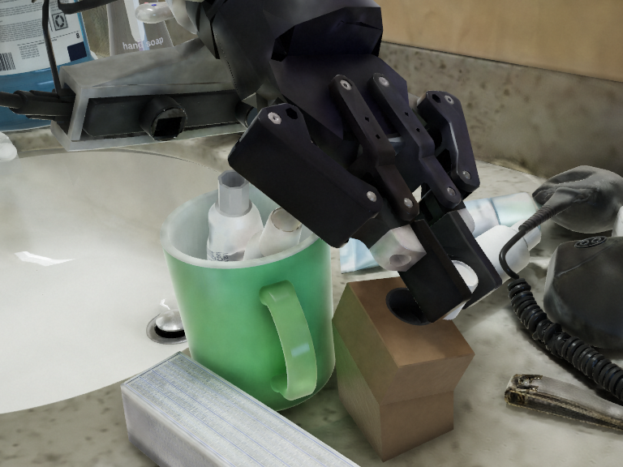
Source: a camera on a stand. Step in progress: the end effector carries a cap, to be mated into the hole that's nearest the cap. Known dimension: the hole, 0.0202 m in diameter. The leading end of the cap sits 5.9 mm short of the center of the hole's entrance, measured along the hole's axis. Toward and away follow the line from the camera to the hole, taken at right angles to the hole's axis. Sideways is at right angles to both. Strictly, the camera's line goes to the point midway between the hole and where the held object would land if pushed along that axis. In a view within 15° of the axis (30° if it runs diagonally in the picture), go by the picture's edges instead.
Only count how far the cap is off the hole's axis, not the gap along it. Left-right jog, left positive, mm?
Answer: 10 mm

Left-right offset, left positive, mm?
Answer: -10 mm

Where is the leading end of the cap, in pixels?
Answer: [438, 304]

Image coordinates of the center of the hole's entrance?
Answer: [411, 306]

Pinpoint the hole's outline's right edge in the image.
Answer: [432, 317]

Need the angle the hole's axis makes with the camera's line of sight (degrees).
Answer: 50.6

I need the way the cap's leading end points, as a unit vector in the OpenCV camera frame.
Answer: [-0.41, 0.70, 0.58]

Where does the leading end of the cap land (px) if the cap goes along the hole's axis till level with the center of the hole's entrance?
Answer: [433, 313]

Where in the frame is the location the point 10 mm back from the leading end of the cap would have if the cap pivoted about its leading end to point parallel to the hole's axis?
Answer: [447, 287]

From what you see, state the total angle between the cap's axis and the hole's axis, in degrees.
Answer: 9.0
